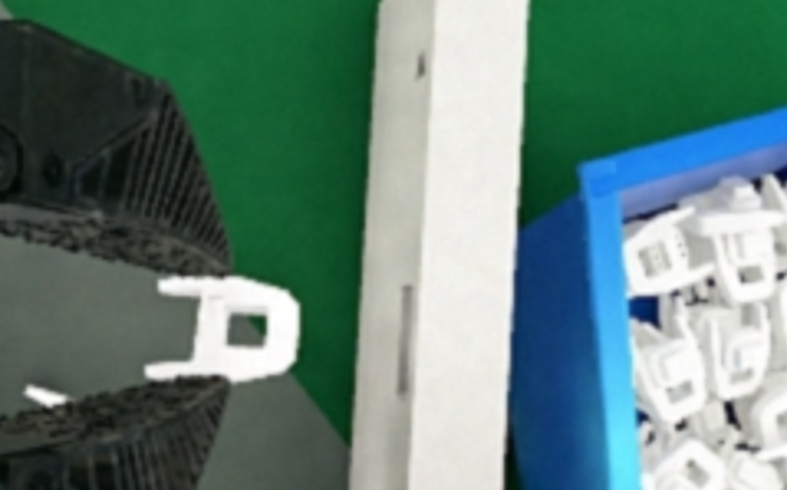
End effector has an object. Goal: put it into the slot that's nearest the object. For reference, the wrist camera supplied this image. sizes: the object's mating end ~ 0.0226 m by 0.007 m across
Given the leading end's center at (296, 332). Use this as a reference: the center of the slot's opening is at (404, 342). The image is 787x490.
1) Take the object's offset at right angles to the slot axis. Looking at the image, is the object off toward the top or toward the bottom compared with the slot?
It's off toward the top of the image.
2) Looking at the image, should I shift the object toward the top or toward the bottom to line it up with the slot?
Shift it toward the bottom of the image.
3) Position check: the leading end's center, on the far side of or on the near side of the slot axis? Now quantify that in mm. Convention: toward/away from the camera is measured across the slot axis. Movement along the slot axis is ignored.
Hard to tell from this view: probably between 16.0 mm to the near side and 0.0 mm. I'd look again from closer, or from another side.
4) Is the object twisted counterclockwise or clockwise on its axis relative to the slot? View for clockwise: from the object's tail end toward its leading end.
counterclockwise
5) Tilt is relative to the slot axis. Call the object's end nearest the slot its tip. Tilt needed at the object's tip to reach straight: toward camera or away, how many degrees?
Away, 13°
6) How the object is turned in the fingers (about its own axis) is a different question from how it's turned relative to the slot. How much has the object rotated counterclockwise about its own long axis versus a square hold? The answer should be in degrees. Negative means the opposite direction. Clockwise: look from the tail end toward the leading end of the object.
+16
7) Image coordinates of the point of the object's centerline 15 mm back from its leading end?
(225, 329)
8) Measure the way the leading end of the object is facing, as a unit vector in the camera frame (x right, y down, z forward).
[0.99, 0.05, 0.15]
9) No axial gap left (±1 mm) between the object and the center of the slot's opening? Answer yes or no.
no
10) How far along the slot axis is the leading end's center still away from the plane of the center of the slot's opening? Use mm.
26.2 mm
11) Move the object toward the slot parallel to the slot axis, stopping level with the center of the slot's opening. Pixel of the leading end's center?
(414, 336)
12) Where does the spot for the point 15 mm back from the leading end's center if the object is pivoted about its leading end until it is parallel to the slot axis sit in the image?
(223, 329)
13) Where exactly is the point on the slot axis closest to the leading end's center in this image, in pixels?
(291, 338)
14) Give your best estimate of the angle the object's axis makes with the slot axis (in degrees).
13°
